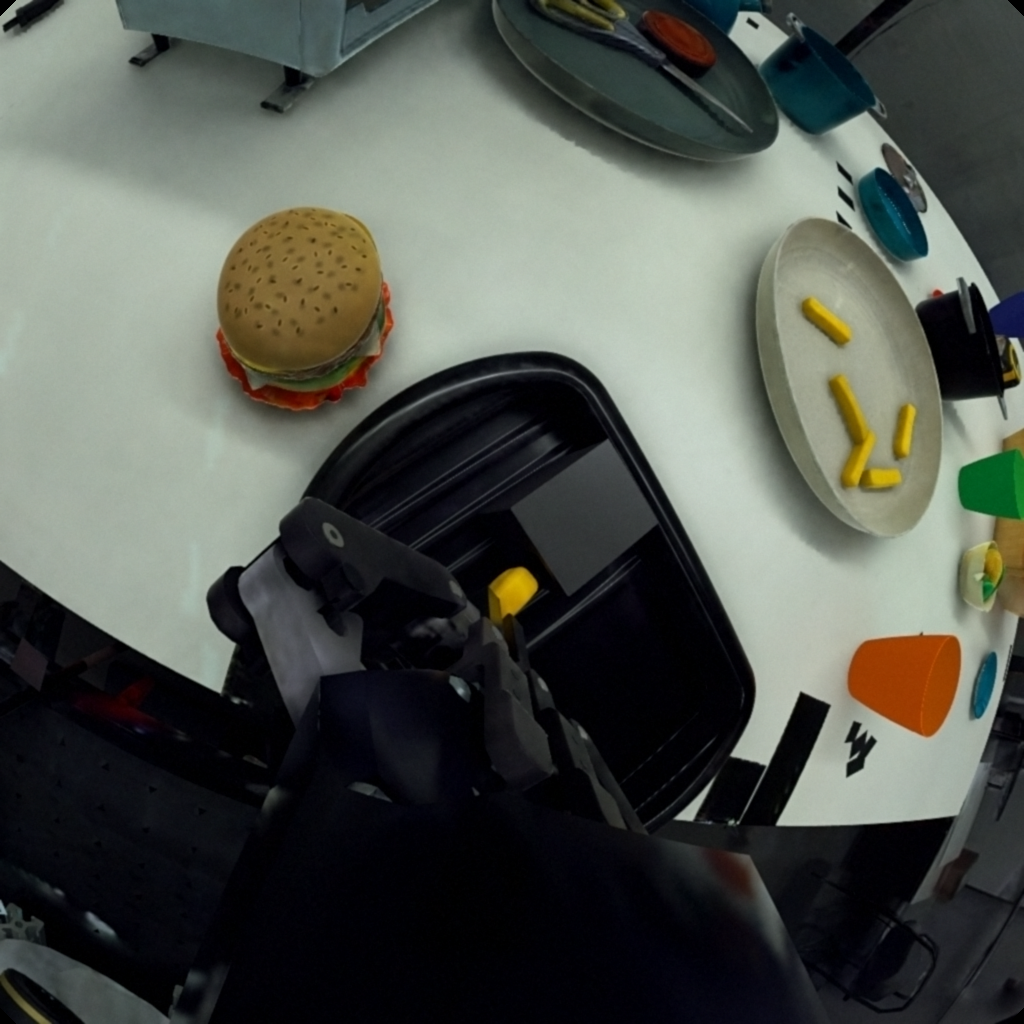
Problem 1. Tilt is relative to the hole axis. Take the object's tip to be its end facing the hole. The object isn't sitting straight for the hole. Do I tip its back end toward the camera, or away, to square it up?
Away
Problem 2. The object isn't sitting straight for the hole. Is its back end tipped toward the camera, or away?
Toward
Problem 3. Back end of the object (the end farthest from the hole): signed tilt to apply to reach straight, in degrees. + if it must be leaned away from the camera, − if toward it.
11°
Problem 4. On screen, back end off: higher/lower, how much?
Lower, 9°
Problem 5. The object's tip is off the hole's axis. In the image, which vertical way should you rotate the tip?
Down
